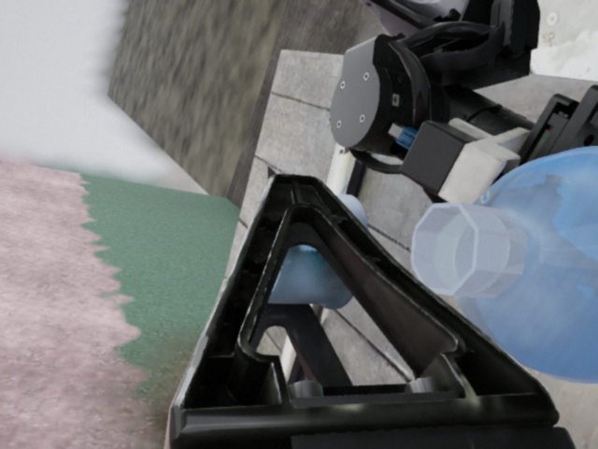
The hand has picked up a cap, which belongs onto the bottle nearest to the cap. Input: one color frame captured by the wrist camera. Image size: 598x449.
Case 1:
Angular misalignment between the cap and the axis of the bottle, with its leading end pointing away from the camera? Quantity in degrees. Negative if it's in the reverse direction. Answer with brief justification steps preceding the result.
If it were straight, the cap would be seen about 57° from end-on
It's seen about 65° from end-on
Its back end leans 65 - 57 = 8° away from the camera, so its leading end points towards the camera
Answer: -8
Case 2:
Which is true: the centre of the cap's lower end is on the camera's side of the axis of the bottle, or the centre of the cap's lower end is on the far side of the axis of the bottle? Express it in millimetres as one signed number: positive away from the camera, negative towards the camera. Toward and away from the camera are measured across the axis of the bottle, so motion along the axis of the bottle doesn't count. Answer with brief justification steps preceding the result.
Leading end at (338, 251), bottle at (442, 247)
Gap along the axis ≈ 27.3 mm
Pushed straight on, it lands at (412, 261)
Its miss has a component of 27.8 px away from the camera
Scale that way ≈ 2.31 px/mm
Offset = 27.8 / 2.31 = 12.0 mm
Answer: 12.0
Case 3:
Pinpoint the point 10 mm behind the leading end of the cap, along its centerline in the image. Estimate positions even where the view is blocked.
(306, 247)
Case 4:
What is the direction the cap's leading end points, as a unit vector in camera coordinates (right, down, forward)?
[0.93, 0.13, 0.36]
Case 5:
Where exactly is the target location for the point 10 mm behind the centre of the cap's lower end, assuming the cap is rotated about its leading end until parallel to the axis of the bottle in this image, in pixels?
(308, 247)
